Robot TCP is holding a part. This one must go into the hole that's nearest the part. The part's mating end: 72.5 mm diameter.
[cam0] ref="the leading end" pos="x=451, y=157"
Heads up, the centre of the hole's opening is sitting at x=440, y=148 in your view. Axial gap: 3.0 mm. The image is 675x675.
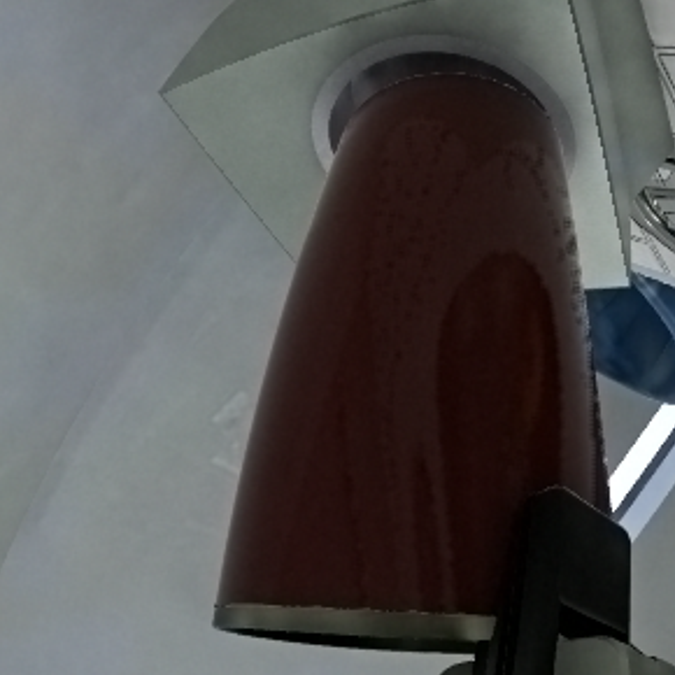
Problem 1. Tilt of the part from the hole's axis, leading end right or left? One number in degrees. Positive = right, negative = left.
-5

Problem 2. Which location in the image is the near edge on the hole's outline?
x=465, y=55

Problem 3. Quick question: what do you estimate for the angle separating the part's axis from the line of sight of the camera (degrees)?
43

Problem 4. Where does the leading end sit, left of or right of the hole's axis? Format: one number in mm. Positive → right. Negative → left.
4

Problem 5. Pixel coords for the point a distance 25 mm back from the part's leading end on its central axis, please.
x=445, y=216

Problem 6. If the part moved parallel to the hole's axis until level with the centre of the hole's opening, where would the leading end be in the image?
x=452, y=151
